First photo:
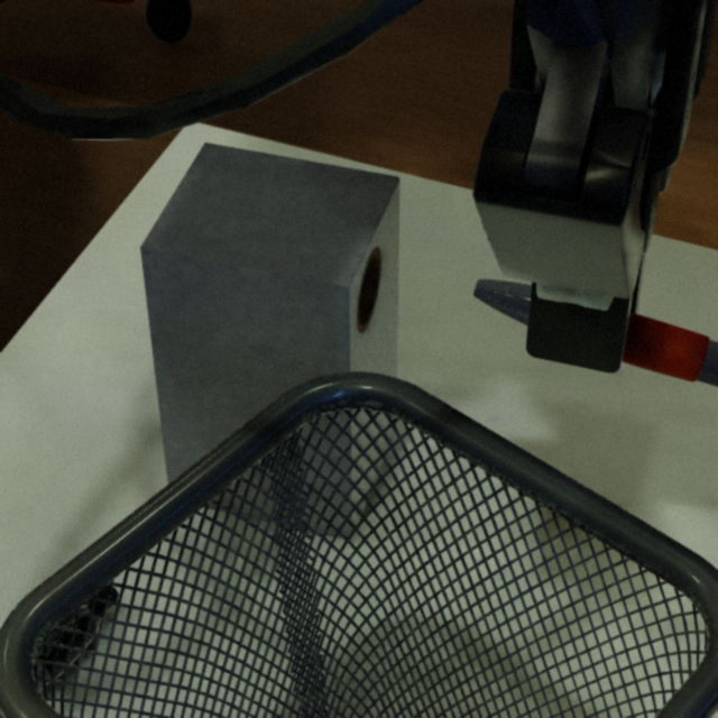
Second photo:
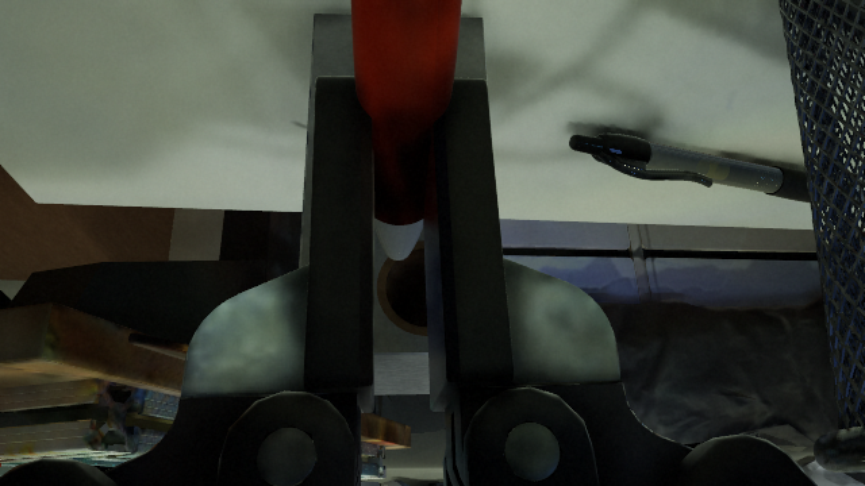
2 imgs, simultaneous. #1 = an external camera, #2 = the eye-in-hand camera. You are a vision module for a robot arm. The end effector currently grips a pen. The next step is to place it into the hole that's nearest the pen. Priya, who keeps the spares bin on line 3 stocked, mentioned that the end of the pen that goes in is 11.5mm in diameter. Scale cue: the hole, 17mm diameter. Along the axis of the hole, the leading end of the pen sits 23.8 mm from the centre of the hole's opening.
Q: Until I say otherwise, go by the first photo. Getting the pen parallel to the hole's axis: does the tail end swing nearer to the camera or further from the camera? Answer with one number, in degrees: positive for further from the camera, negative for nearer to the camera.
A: -6
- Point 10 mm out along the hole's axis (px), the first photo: (410, 298)
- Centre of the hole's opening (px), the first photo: (369, 290)
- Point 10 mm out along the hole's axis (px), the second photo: (429, 270)

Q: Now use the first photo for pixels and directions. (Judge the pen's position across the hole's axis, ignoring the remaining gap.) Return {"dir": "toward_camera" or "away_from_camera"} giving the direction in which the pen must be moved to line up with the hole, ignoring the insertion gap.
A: {"dir": "toward_camera"}

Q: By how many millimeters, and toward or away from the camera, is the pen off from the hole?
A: 4 mm away from the camera.
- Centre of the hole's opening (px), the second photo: (426, 286)
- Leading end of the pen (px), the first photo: (475, 287)
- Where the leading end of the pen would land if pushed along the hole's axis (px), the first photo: (376, 268)

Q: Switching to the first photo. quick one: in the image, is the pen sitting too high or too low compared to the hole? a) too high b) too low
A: a

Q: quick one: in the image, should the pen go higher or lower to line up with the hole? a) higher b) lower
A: b
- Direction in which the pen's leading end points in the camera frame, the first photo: [-0.95, -0.31, 0.11]
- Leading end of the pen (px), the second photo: (397, 250)

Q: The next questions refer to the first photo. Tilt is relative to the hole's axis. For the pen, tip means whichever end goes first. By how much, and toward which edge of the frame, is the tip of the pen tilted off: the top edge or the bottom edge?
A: 7° toward the top edge
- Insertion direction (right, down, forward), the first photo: [-0.96, -0.19, 0.21]
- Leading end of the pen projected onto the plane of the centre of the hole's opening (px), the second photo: (396, 294)
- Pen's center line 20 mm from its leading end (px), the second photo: (399, 178)
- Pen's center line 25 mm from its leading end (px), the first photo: (579, 320)
